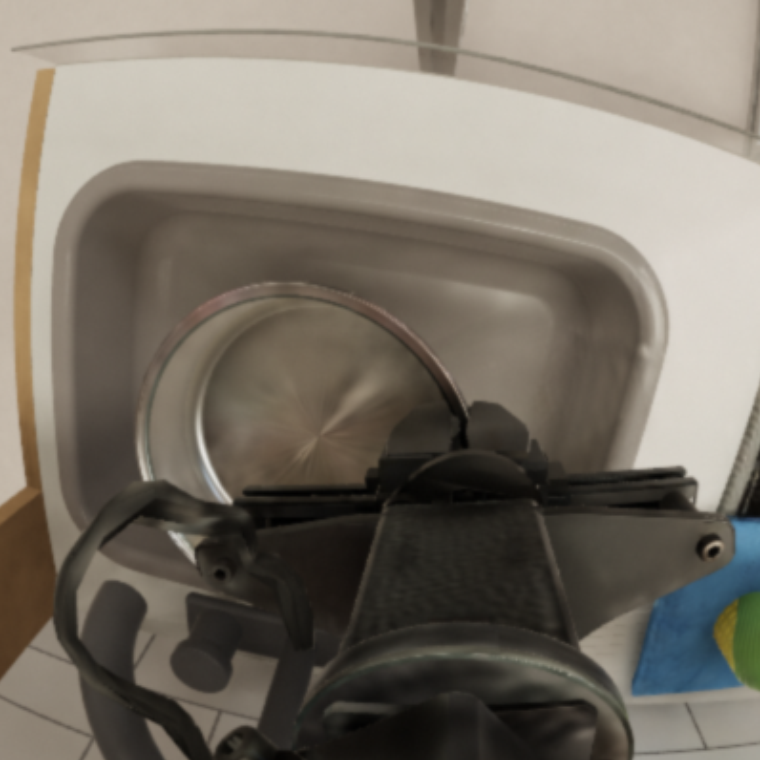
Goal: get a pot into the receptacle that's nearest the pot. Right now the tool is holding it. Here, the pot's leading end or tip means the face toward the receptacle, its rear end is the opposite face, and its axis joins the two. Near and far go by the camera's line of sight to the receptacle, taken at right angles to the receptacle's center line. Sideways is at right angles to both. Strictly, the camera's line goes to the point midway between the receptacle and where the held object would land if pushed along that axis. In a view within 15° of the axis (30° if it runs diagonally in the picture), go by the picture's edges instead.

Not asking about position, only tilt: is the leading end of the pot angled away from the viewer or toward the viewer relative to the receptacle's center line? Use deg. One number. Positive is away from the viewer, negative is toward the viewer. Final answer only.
1
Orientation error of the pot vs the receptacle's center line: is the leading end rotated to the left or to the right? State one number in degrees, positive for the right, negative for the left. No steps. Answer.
5
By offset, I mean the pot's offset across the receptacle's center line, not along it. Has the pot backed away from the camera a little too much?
No
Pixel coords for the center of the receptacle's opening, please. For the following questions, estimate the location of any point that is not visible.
(320, 428)
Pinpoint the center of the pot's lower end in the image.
(319, 435)
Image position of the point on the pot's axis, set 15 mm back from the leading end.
(305, 452)
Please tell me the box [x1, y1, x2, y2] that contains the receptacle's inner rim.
[73, 182, 667, 633]
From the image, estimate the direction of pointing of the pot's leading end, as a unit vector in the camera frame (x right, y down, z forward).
[0.08, -0.26, 0.96]
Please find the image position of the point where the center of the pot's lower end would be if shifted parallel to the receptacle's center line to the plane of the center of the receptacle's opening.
(336, 403)
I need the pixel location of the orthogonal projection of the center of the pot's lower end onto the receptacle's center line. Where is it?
(300, 465)
